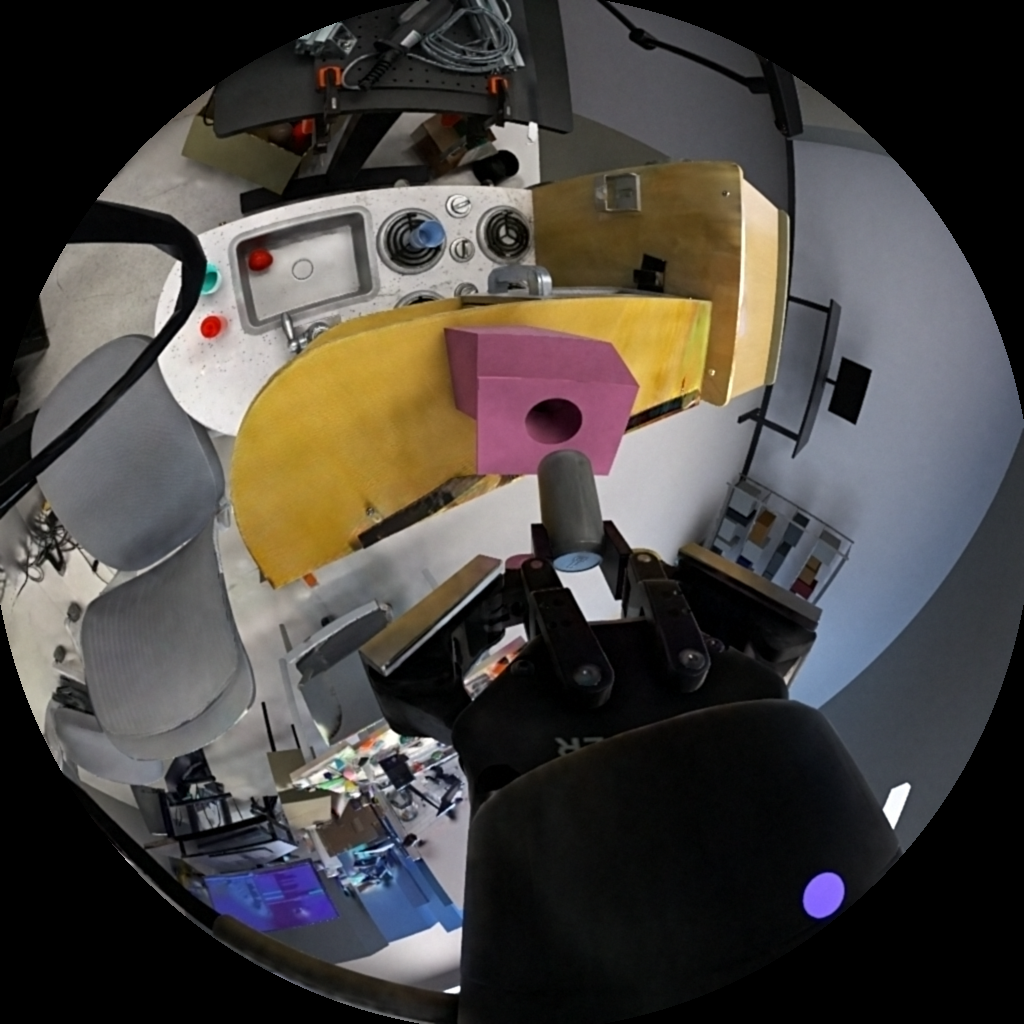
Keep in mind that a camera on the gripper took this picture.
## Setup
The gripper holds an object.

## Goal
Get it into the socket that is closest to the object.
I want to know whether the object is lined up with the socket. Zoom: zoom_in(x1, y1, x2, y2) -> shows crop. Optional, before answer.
zoom_in(440, 360, 690, 610)
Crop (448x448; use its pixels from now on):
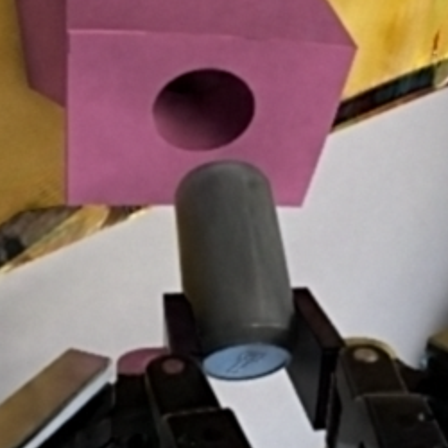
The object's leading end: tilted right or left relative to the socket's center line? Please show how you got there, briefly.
Leading end at [222, 190]
50 mm back along its center line: [243, 347]
If it were straight, that would be at [254, 335]
The difference has a component of 13.4 px left
At about 4.07 px/mm, that's 13.4 / 4.07 = 3.3 mm
Its rear end leans asin(3.3 / 50) = 4° that way, so its leading end points right
=> Right
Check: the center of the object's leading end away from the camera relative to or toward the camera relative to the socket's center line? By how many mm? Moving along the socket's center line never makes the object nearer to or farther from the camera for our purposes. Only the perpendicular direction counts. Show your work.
Leading end at [222, 190], socket at [203, 111]
Gap along the axis ≈ 27.2 mm
Pushed straight in, it lands at [207, 131]
Its miss has a component of 19.5 px away from the camera
Scale that way ≈ 2.44 px/mm
Offset = 19.5 / 2.44 = 8.0 mm
=> Away, 8.0 mm
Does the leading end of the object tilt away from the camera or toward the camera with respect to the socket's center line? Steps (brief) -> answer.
Leading end at [222, 190]
50 mm back along its center line: [243, 347]
If it were straight, that would be at [254, 335]
The difference has a component of 10.9 px away from the camera
At about 2.08 px/mm, that's 10.9 / 2.08 = 5.2 mm
Its rear end leans asin(5.2 / 50) = 6° that way, so its leading end points toward the camera
=> Toward
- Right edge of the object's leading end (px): [269, 181]
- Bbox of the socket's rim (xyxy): [151, 68, 255, 151]
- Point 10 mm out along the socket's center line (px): [209, 132]
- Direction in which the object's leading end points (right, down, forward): [-0.03, -0.85, 0.52]
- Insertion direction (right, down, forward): [-0.07, -0.78, 0.62]
